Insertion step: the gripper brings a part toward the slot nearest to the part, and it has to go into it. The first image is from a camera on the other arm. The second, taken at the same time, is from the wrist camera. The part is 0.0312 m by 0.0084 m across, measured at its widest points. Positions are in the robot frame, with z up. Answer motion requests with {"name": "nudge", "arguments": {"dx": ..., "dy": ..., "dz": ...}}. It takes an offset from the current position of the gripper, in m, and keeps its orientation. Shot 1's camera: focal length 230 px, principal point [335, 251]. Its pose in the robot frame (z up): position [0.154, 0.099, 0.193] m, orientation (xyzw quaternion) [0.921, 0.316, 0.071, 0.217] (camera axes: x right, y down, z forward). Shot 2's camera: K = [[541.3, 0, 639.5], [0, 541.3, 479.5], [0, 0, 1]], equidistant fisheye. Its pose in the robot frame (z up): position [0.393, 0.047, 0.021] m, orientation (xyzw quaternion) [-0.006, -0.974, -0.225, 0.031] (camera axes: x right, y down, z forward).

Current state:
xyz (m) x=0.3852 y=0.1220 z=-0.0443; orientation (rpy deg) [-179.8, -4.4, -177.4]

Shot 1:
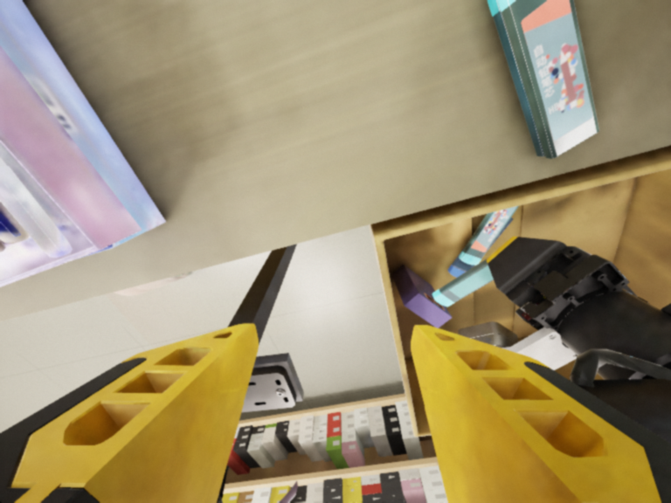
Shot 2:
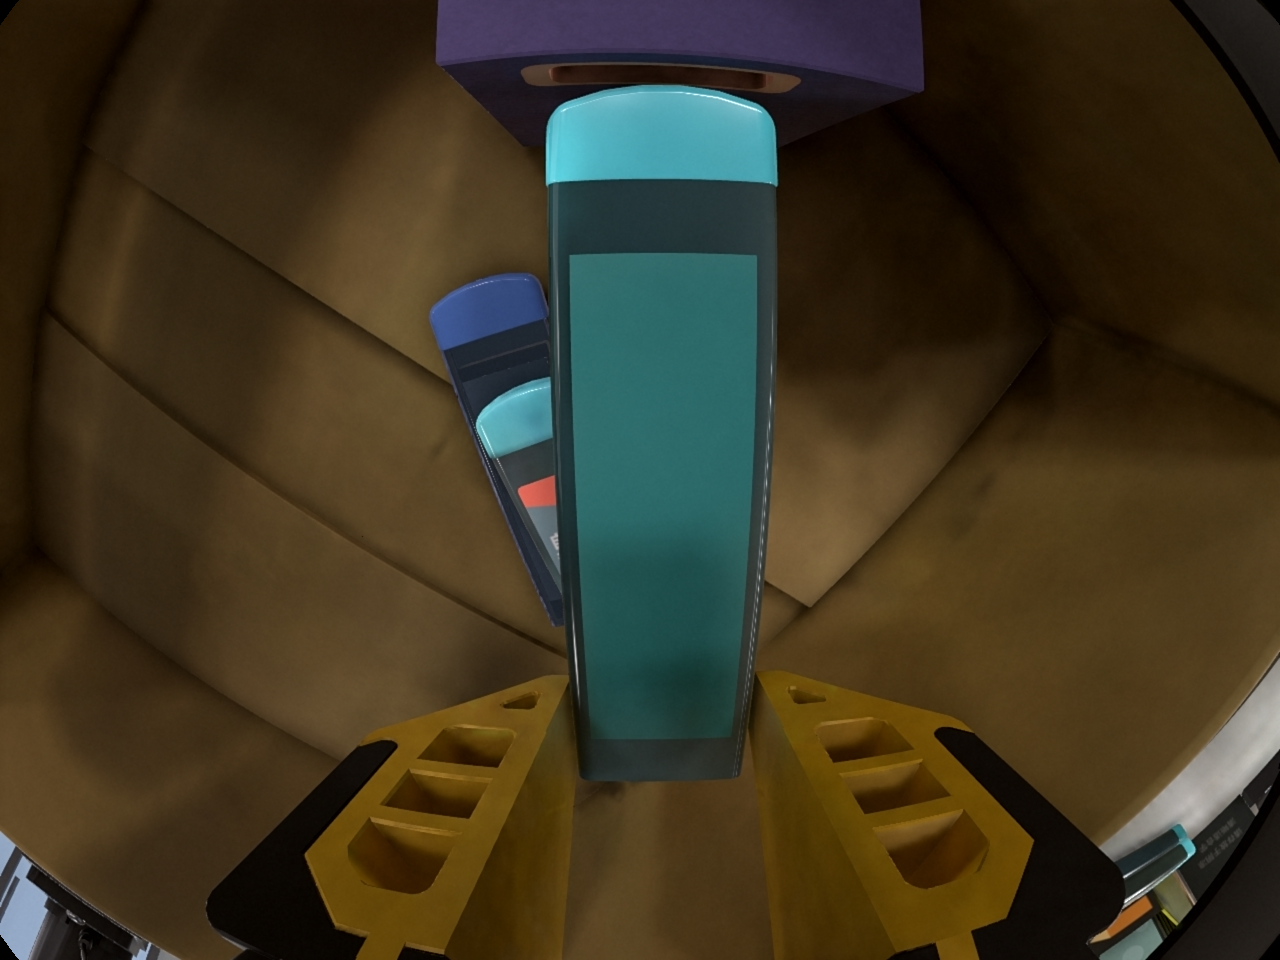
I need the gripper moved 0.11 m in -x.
{"name": "nudge", "arguments": {"dx": -0.1100, "dy": 0.0000, "dz": 0.0000}}
